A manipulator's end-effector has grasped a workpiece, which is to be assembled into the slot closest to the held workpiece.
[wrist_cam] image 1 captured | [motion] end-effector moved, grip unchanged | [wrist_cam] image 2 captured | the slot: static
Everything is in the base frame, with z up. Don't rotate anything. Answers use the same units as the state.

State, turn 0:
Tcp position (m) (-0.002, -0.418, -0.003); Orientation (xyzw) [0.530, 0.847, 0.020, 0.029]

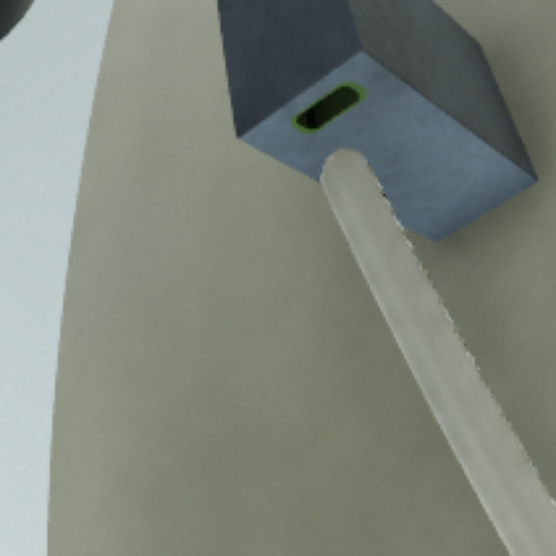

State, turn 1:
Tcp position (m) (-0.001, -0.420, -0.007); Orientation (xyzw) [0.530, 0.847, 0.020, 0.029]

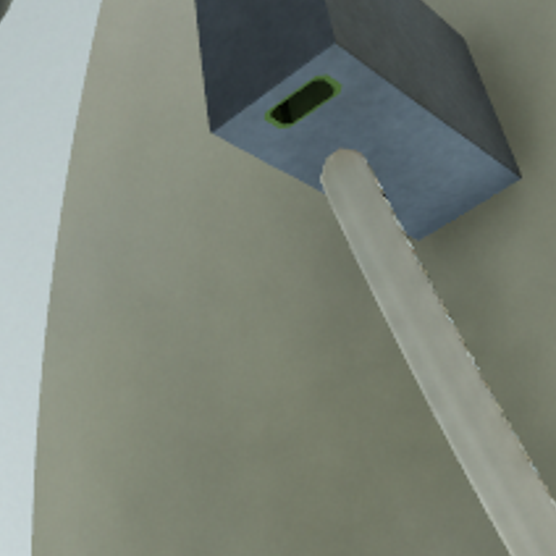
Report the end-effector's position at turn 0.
(-0.002, -0.418, -0.003)
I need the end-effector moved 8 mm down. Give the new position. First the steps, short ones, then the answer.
Now at (-0.001, -0.420, -0.007)
Move by (0.000, 0.000, -0.008)
x: -0.001 + 0.000 = -0.001
y: -0.420 + 0.000 = -0.420
z: -0.007 - 0.008 = -0.015
Answer: (-0.001, -0.420, -0.015)
